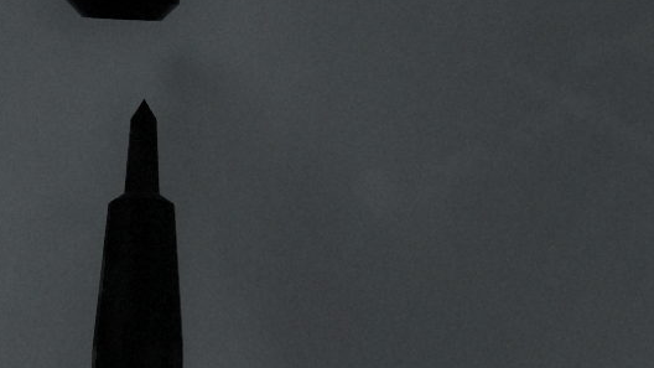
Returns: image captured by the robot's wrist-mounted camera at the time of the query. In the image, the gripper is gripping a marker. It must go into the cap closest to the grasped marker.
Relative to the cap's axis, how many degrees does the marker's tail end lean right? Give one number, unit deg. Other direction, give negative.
0.7
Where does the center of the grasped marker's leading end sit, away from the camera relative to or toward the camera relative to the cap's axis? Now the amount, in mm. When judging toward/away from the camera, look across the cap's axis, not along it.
Can't tell exactly from this view: probably between 12.0 mm toward and 8.0 mm away. A closer look or another angle would help.
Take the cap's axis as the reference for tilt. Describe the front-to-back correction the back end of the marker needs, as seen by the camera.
Leaning away from the camera
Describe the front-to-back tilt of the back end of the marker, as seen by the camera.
Leaning toward the camera
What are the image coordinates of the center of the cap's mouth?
(121,18)
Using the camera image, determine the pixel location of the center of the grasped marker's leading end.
(144,98)
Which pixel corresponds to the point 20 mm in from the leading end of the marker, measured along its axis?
(138,316)
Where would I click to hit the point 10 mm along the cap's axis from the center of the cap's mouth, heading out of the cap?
(117,131)
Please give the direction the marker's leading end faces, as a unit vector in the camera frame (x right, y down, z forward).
[0.02, -0.98, 0.21]
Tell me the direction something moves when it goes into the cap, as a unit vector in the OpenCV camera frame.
[0.05, -0.98, -0.21]
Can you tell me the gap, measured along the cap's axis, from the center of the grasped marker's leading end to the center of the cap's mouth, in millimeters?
7.2 mm
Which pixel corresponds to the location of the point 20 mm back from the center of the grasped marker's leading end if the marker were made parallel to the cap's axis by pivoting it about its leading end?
(135,308)
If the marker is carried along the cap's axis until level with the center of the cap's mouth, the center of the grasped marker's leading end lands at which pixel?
(147,19)
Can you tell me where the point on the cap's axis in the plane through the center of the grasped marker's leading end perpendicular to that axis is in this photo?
(118,99)
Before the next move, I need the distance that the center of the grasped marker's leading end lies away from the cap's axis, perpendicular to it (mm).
3.0 mm
